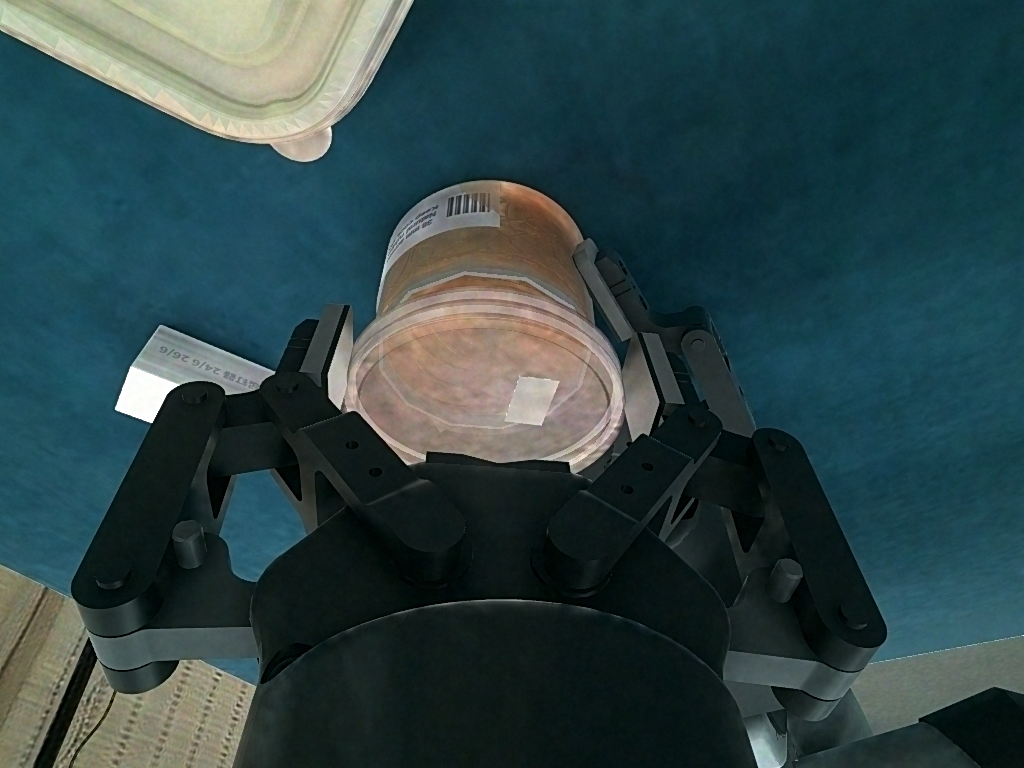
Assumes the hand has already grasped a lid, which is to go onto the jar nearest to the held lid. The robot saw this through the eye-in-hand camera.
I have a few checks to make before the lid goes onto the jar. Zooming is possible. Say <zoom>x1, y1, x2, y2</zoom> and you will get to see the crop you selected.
<zoom>220, 60, 720, 560</zoom>
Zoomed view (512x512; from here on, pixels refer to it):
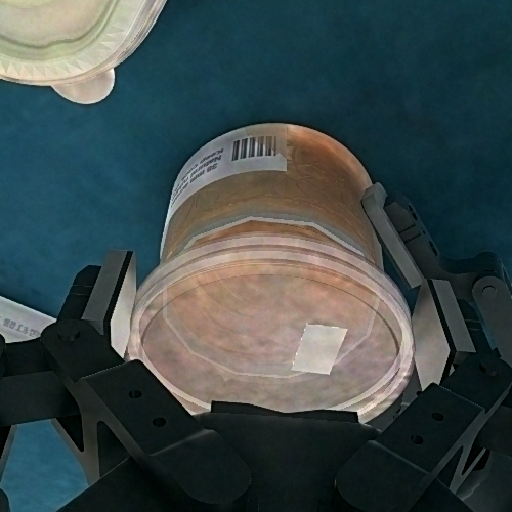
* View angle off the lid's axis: 50 deg
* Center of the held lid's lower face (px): (271,338)

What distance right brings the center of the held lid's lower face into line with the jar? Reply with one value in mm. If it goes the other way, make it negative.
-1

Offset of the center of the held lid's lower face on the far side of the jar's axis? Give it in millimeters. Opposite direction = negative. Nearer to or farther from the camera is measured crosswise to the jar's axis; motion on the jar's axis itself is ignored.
-16

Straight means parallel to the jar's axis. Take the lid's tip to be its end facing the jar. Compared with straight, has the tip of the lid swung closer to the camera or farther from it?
closer
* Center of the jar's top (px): (270,306)
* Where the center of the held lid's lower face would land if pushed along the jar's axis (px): (273,272)
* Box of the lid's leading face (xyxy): [129, 232, 412, 415]
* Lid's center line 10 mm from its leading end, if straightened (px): (270,362)
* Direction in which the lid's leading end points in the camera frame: [0.00, -0.76, 0.66]
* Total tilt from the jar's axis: 4 deg
